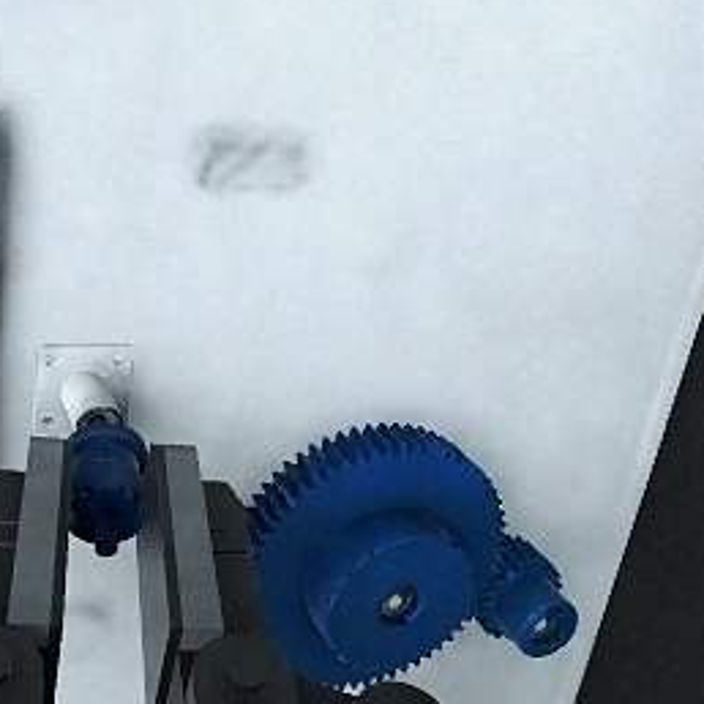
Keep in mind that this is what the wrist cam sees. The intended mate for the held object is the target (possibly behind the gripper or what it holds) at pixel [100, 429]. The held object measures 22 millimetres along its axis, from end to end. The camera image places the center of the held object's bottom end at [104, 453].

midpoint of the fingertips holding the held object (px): [106, 516]
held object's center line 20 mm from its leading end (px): [106, 541]
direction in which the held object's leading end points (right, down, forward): [-0.10, -0.56, 0.83]
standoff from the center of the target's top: 2.1 mm
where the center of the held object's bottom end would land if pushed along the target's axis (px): [101, 447]
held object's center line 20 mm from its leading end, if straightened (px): [131, 519]

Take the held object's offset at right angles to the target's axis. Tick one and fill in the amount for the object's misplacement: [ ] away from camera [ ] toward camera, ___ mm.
Away from camera, 3.3 mm

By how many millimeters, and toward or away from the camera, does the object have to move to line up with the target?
3.3 mm toward the camera.

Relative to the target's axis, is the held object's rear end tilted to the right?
no

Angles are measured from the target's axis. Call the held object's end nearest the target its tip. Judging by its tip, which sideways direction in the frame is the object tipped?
Right

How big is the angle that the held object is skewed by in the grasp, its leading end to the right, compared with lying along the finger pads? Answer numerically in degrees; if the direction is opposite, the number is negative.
-1

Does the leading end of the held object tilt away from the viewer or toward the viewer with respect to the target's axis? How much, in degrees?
toward, 7°

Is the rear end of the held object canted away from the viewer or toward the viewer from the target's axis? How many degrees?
away, 7°
